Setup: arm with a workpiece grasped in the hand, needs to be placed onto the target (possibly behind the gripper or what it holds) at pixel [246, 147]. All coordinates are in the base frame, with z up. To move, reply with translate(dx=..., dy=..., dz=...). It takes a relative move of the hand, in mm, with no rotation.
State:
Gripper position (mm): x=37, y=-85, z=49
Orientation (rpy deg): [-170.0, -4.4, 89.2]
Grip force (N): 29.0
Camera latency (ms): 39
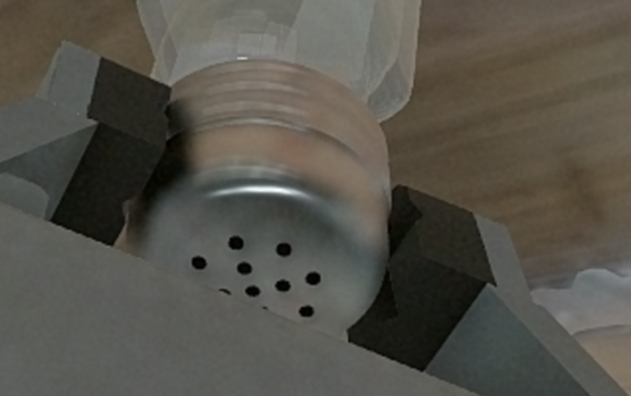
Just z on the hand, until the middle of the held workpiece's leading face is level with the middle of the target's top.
translate(dx=0, dy=0, dz=-2)
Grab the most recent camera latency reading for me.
39 ms
